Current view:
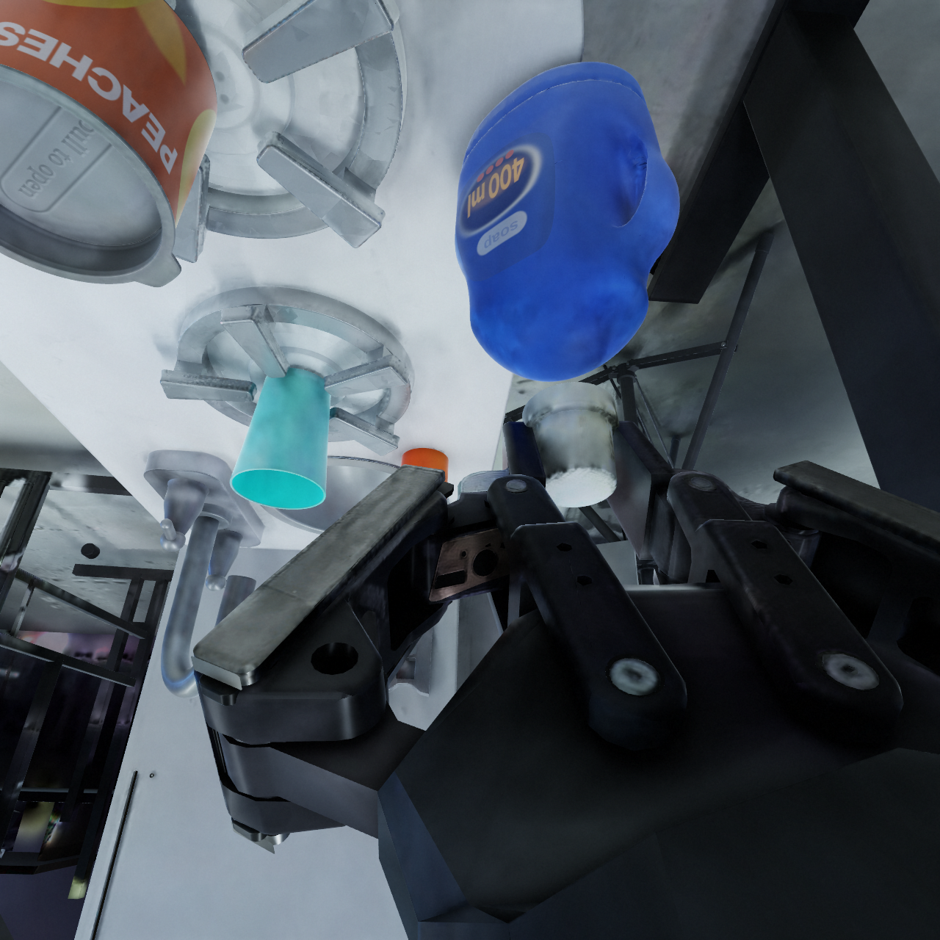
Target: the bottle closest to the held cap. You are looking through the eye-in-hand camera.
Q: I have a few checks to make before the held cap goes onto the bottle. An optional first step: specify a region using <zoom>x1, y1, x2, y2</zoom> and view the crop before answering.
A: <zoom>470, 320, 720, 570</zoom>
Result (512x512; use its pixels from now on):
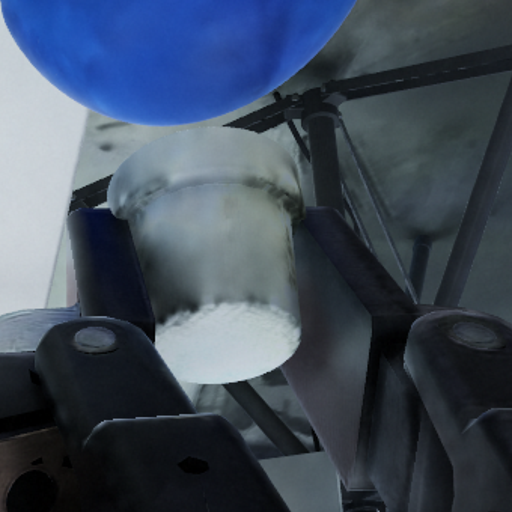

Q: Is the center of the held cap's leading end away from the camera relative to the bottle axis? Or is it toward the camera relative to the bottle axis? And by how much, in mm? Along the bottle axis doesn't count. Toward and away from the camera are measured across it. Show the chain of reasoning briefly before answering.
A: Leading end at [202, 188], bottle at [198, 90]
Gap along the axis ≈ 17.6 mm
Pushed straight on, it lands at [195, 84]
Its miss has a component of 6.9 px toward the camera
Scale that way ≈ 4.42 px/mm
Offset = 6.9 / 4.42 = 1.6 mm
=> 1.6 mm toward

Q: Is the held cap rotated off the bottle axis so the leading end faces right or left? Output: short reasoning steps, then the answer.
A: Leading end at [202, 188]
20 mm back along its center line: [218, 313]
If it were straight, that would be at [210, 321]
The difference has a component of 8.5 px right
At about 8.09 px/mm, that's 8.5 / 8.09 = 1.1 mm
Its rear end leans asin(1.1 / 20) = 3° that way, so its leading end points left
=> Left

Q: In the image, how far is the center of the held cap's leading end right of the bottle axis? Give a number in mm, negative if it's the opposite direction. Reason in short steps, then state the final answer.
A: Leading end at [202, 188], bottle at [198, 90]
Gap along the axis ≈ 17.6 mm
Pushed straight on, it lands at [195, 84]
Its miss has a component of 2.4 px left
Scale that way ≈ 7.2 px/mm
Offset = 2.4 / 7.2 = 0.3 mm
=> -0.3

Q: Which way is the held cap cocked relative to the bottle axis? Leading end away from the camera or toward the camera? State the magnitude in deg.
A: 5° away

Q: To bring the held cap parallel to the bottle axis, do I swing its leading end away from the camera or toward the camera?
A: Toward
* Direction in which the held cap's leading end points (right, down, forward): [-0.01, -0.83, 0.55]
